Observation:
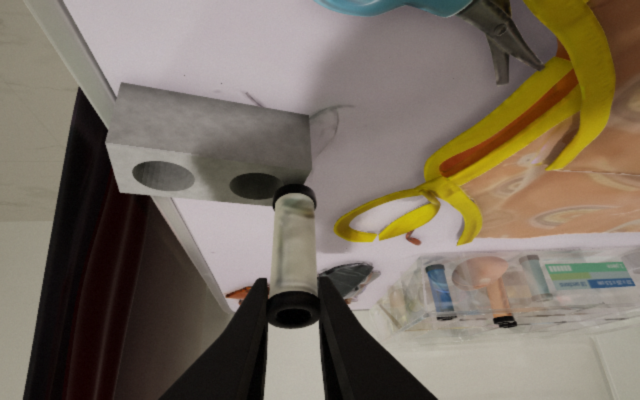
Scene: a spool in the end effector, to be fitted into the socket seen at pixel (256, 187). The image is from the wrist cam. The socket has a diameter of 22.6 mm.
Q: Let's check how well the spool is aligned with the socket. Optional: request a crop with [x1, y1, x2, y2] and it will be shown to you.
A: [190, 80, 410, 300]
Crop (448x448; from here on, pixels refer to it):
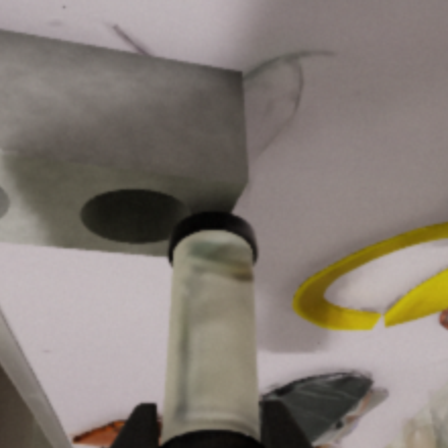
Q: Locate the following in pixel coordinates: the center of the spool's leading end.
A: (213, 240)
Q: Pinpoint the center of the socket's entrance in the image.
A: (136, 218)
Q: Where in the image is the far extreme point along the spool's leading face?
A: (211, 270)
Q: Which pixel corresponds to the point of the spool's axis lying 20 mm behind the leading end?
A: (215, 316)
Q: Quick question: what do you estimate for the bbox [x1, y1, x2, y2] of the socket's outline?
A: [80, 189, 191, 243]
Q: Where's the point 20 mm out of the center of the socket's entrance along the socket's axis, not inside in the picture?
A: (134, 307)
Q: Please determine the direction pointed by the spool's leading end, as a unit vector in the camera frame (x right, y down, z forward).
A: [-0.07, -0.73, 0.68]
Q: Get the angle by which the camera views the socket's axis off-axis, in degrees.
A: 60
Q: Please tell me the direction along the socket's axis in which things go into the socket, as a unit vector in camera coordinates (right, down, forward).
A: [-0.06, -0.88, 0.47]
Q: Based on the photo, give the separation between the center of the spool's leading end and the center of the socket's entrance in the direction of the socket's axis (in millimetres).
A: 3.9
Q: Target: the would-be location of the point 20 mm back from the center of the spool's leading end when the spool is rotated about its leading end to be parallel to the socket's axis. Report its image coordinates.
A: (216, 330)
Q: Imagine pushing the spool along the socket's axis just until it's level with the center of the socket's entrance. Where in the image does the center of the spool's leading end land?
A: (212, 224)
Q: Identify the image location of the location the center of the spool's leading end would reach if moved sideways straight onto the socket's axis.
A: (136, 234)
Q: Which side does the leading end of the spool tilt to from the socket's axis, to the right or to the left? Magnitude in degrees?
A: 1 degree right
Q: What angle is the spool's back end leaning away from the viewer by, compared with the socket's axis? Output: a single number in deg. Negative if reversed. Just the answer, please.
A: -15
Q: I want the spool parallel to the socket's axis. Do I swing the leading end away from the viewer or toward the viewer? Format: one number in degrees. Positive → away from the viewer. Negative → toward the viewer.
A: -15
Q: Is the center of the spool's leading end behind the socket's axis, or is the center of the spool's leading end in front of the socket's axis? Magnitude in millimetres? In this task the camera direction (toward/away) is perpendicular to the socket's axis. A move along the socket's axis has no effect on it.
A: 2.9 mm behind
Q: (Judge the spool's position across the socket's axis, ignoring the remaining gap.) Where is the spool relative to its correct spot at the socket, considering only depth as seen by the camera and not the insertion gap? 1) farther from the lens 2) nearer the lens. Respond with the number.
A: 1
